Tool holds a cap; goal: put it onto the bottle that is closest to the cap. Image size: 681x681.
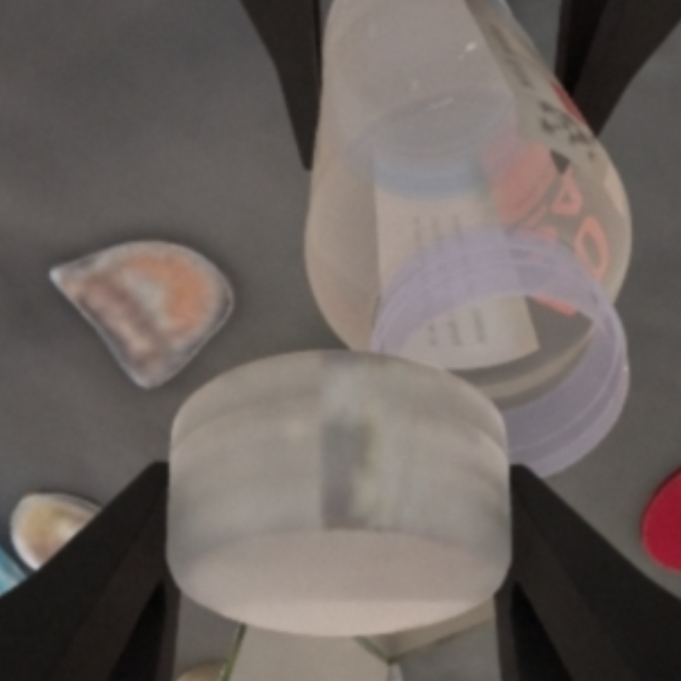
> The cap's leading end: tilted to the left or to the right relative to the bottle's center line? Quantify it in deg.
Right, 2°
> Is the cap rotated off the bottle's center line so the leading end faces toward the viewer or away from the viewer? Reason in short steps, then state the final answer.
If it were straight, the cap would be seen about 41° from end-on
It's seen about 59° from end-on
Its rear end leans 59 - 41 = 18° away from the viewer, so its leading end points toward the viewer
Final answer: Toward
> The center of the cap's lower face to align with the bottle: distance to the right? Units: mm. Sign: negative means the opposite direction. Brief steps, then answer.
Leading end at (339, 440), bottle at (505, 398)
Gap along the axis ≈ 8.0 mm
Pushed straight on, it lands at (340, 402)
Its miss has a component of 165.4 px to the left
Scale that way ≈ 7.47 px/mm
Offset = 165.4 / 7.47 = 22.1 mm
Final answer: 22.1
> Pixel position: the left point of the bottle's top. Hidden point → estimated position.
(376, 412)
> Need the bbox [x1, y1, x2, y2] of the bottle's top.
[376, 289, 629, 490]
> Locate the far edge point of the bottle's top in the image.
(507, 489)
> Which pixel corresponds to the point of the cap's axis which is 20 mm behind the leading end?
(338, 586)
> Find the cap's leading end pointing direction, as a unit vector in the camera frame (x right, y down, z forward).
[0.00, -0.68, 0.74]
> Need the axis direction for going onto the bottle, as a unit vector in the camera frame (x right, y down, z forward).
[0.02, -0.41, 0.91]
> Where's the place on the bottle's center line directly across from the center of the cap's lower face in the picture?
(513, 436)
